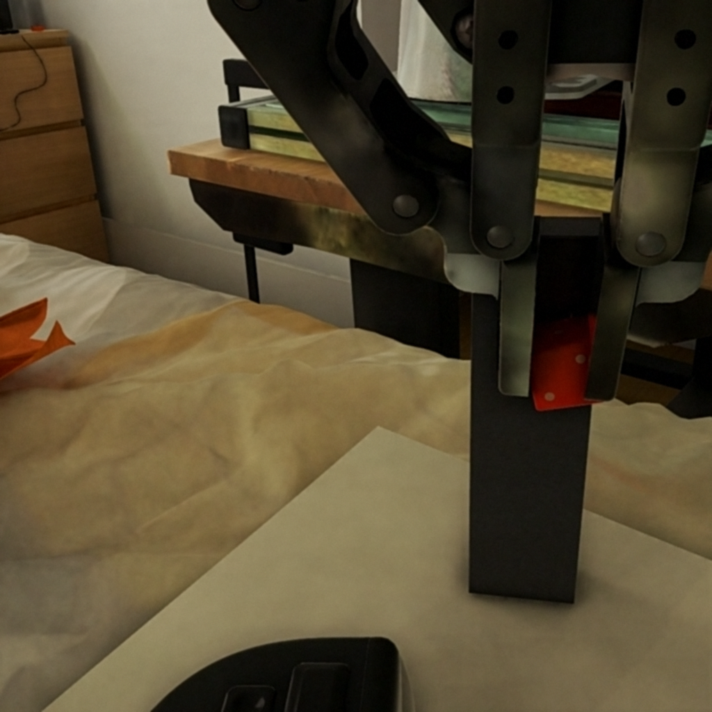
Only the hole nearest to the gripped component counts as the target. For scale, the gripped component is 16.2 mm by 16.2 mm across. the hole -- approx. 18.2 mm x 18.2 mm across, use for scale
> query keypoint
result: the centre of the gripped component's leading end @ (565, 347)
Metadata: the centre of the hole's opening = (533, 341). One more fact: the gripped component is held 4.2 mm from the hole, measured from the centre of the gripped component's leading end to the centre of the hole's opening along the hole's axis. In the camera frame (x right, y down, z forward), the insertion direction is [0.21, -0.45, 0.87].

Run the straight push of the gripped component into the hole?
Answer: No. Turn the gripped component 13.4° clockwise, as seen from its back end. Shift the gripped component 7.7 mm left. Then guide it straight in.
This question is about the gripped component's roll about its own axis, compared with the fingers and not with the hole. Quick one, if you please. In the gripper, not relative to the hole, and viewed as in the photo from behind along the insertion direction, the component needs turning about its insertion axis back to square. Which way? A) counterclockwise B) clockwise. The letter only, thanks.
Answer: B
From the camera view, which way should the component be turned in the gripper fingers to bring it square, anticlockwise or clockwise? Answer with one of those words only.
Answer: clockwise
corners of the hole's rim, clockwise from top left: (497, 306), (573, 309), (568, 374), (495, 371)
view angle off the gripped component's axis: 25.5°
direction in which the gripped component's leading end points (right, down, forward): [0.23, -0.44, 0.87]
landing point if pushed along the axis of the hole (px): (564, 340)
